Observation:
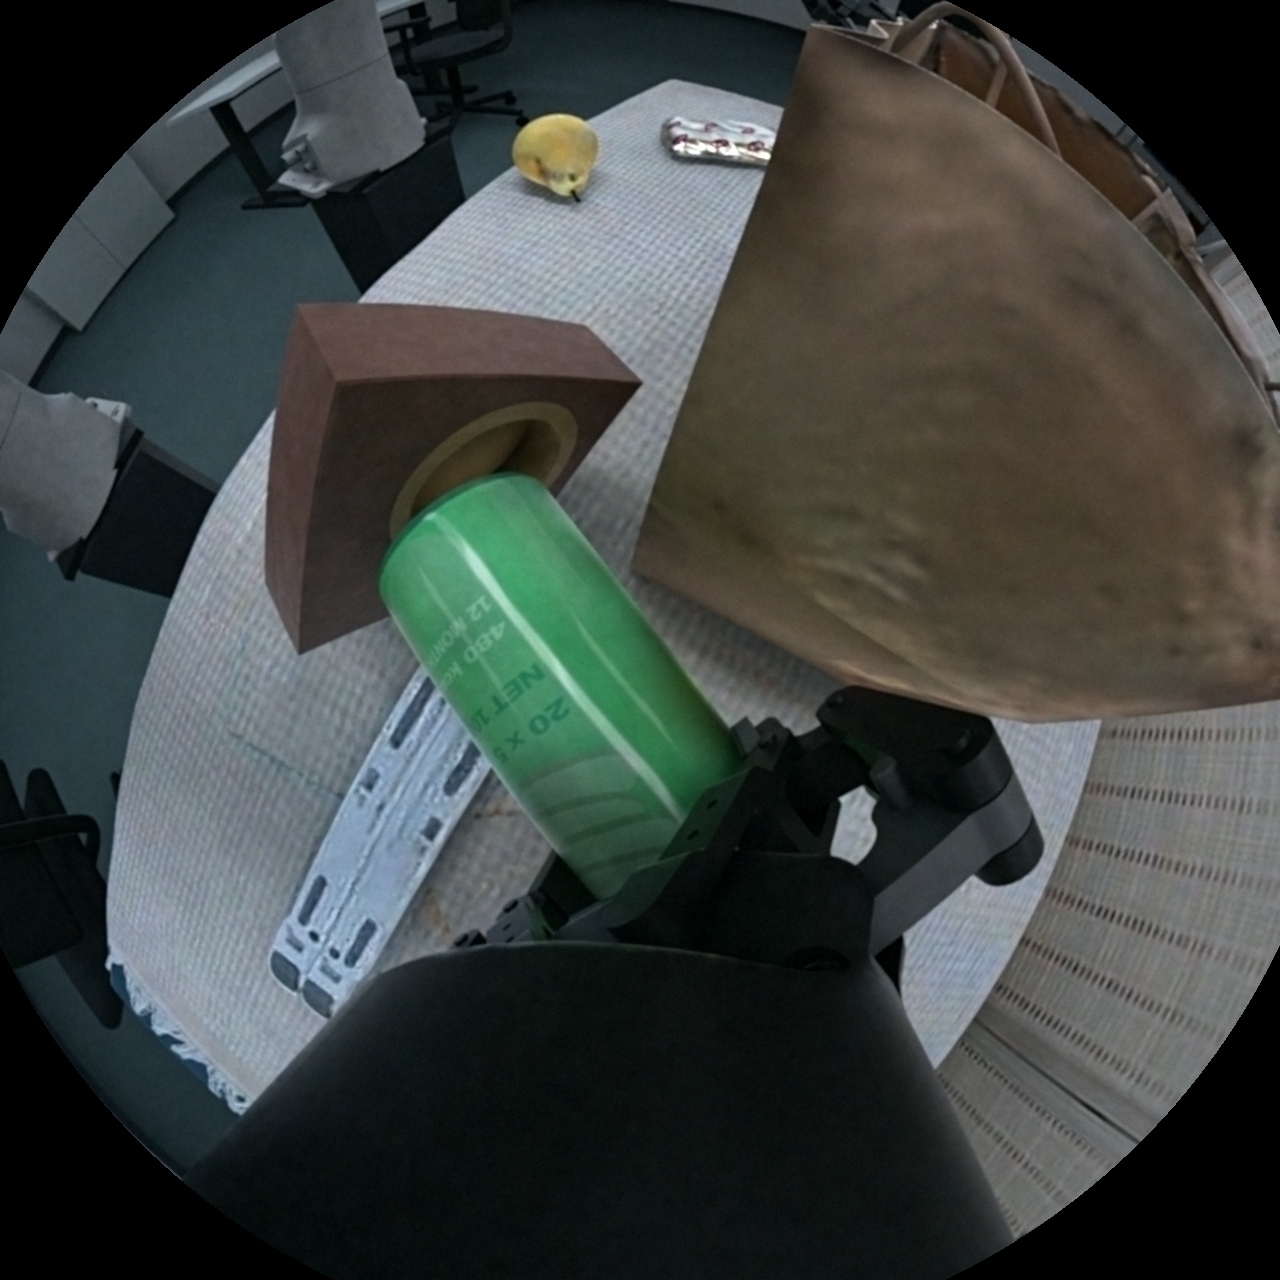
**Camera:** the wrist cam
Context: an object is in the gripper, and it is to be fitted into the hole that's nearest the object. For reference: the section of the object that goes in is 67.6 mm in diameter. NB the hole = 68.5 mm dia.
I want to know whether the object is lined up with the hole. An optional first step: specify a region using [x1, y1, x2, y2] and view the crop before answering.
[80, 220, 810, 950]
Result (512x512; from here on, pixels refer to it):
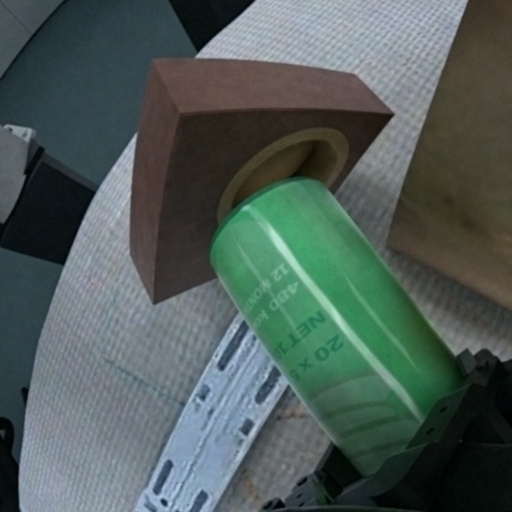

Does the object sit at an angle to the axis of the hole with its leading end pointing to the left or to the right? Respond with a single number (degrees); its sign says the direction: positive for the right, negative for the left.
0

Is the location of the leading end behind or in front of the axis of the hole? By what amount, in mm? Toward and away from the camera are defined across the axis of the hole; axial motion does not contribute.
14.2 mm in front

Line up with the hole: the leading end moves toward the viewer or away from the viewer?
Away

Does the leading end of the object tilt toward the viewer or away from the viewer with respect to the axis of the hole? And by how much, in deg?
0°
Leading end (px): [267, 224]
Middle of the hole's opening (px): [285, 186]
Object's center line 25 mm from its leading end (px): [294, 263]
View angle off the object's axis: 65°
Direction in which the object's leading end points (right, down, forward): [-0.60, -0.80, 0.06]
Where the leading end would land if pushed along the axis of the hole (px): [249, 197]
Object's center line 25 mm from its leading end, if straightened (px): [294, 263]
